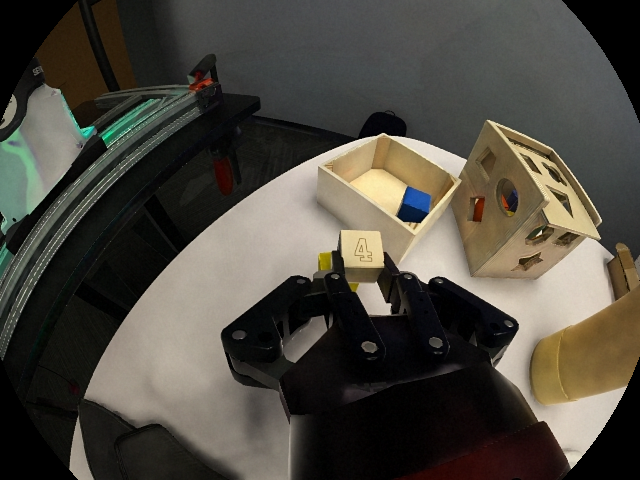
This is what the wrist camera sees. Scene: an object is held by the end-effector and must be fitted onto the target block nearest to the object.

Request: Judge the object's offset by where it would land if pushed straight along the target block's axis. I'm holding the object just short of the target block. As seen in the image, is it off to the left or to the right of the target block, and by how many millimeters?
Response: To the right, 12.6 mm
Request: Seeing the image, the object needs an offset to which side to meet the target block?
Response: The left
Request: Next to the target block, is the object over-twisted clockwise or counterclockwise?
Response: clockwise
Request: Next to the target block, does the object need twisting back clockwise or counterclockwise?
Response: counterclockwise
